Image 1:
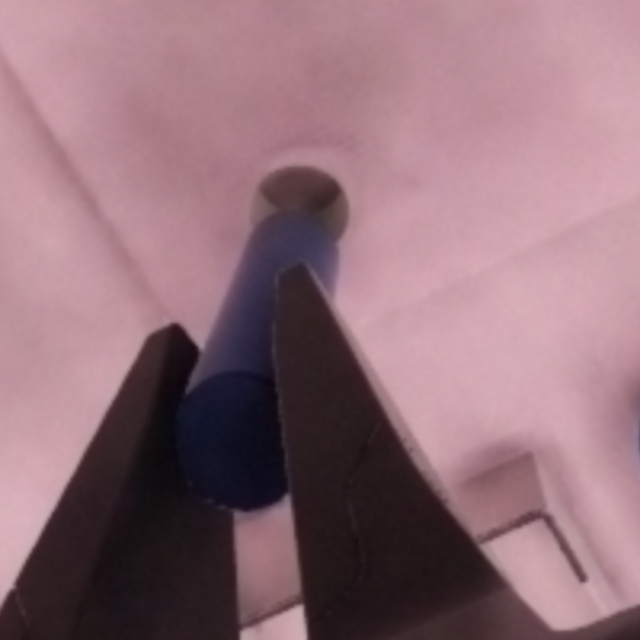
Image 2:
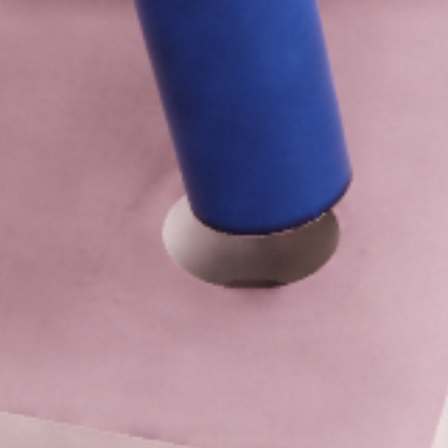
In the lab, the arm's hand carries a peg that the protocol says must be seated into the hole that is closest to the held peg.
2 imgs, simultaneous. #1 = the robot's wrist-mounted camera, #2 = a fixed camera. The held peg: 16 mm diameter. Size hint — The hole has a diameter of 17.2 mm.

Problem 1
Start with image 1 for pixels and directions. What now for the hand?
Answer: Swing the peg's back end 5° to the right and 10° away from the viewer, pivoting on its leading end. Shift the peg 1 mm to the right and 4 mm toward the viewer. Then guide it straight in.
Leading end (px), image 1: (292, 258)
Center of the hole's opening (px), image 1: (299, 212)
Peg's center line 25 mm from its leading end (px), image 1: (271, 333)
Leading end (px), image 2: (271, 188)
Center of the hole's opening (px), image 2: (251, 230)
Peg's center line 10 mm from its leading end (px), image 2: (249, 100)
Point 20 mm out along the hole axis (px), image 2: (248, 61)
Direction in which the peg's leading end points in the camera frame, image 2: [0.16, 0.70, 0.70]
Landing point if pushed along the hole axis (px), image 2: (271, 251)
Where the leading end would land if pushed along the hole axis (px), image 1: (293, 231)
